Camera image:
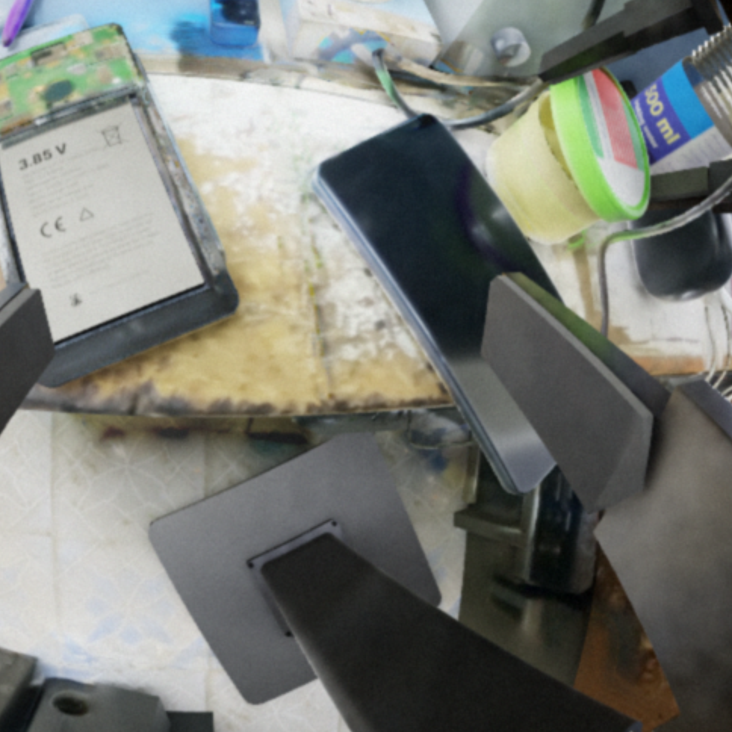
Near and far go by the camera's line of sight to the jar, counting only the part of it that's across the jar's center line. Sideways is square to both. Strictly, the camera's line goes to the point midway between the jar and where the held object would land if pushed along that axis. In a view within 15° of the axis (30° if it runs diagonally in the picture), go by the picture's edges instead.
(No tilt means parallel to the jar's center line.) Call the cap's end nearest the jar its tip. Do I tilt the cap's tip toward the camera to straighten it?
No.

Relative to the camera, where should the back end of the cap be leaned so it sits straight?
Toward the camera

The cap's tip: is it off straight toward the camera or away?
Toward, by 1.7°.

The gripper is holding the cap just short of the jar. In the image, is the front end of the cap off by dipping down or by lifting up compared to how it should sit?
up

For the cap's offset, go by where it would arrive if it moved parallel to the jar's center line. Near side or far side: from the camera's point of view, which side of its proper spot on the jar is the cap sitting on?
Near side
